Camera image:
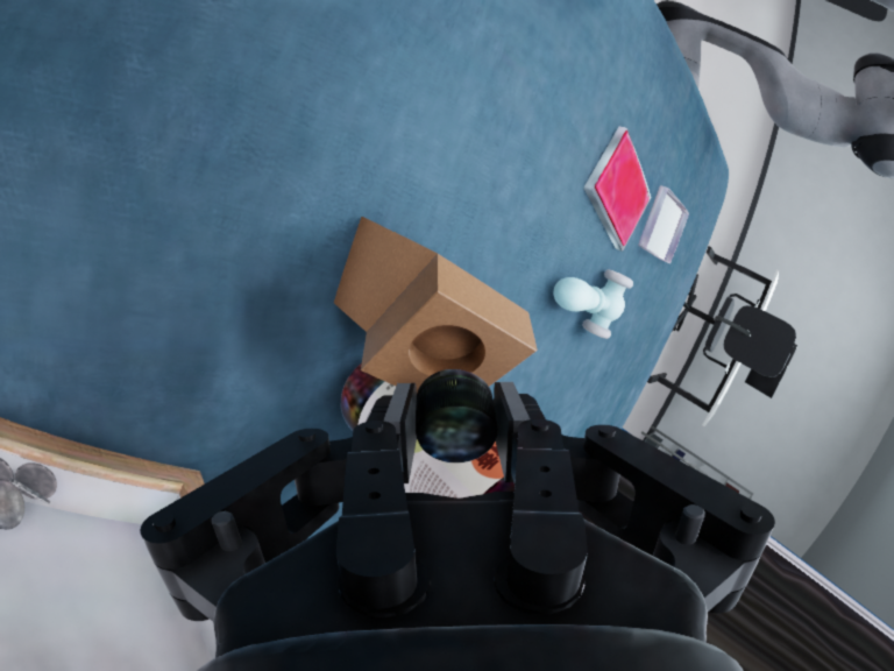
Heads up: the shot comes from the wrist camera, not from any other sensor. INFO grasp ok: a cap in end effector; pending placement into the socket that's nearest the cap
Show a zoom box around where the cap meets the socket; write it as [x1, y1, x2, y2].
[330, 300, 560, 530]
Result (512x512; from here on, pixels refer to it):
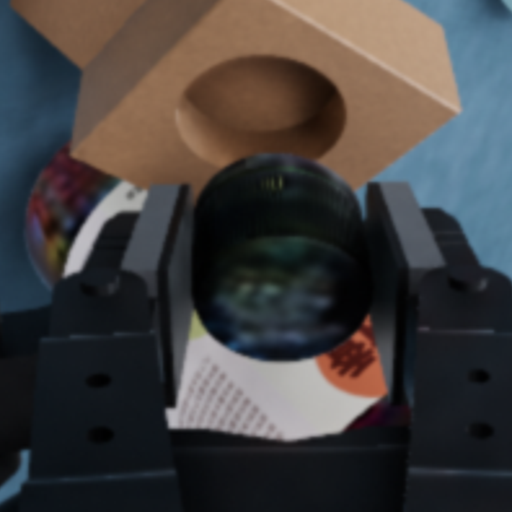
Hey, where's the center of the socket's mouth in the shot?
(261, 119)
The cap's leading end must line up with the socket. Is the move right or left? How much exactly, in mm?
Left, 2.3 mm
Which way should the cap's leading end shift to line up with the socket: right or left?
Left
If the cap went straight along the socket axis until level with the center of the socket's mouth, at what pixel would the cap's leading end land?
(273, 106)
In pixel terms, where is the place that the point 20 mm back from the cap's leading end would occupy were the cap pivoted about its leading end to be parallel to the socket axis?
(281, 319)
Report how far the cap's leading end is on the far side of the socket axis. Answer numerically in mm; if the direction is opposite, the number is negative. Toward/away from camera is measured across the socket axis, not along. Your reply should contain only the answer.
-3.5
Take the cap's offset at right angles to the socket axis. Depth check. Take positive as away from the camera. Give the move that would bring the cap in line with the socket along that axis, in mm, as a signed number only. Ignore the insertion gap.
+3.5
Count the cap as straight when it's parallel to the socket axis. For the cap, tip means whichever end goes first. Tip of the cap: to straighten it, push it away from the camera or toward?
Toward
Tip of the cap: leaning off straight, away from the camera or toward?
Away
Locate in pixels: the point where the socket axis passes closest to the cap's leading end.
(265, 231)
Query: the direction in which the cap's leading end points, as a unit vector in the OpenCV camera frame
[-0.03, -0.55, 0.83]
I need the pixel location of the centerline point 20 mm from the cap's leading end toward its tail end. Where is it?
(282, 304)
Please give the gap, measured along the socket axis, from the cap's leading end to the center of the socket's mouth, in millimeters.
26.9 mm
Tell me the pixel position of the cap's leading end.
(277, 219)
